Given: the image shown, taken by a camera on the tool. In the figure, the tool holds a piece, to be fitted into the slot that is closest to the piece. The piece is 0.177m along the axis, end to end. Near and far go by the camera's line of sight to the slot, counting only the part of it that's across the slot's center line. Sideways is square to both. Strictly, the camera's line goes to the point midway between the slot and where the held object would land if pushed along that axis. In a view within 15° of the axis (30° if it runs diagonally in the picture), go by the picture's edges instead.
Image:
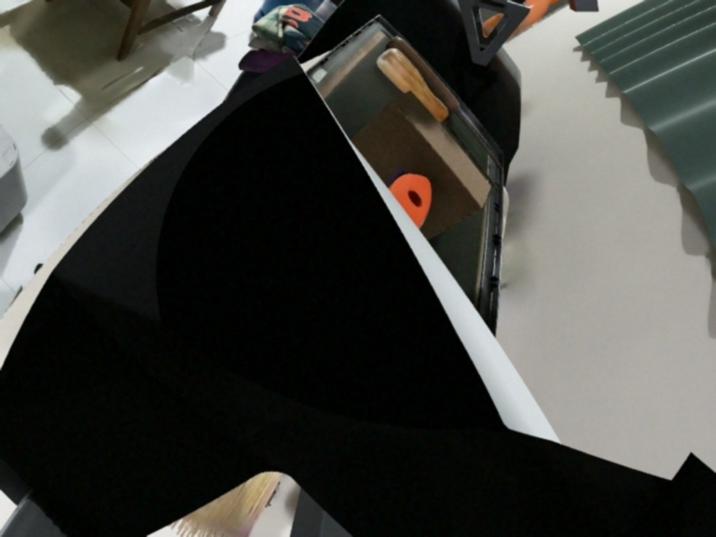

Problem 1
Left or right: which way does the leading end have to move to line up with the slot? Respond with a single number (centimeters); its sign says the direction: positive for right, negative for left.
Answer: -0.31
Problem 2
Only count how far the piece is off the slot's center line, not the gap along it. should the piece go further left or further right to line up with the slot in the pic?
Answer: further left
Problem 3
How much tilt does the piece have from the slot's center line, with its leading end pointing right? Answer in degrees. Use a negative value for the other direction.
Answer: +1
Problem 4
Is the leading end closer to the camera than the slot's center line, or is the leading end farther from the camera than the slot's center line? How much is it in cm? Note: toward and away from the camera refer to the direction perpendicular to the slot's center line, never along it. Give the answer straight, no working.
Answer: 1.53 cm closer
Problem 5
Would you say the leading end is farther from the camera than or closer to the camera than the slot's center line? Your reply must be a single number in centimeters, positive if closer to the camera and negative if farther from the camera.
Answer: +1.53
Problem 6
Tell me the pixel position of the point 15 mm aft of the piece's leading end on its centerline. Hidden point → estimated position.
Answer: [413, 195]
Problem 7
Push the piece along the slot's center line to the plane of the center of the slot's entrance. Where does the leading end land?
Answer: [428, 177]
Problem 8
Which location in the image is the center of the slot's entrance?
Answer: [409, 191]
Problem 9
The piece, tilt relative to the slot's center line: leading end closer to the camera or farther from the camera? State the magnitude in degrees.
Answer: 1 degree closer
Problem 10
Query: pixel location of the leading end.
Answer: [424, 183]
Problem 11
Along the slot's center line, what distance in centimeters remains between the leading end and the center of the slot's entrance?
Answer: 0.77 cm
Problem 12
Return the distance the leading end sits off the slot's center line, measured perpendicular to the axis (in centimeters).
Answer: 1.56
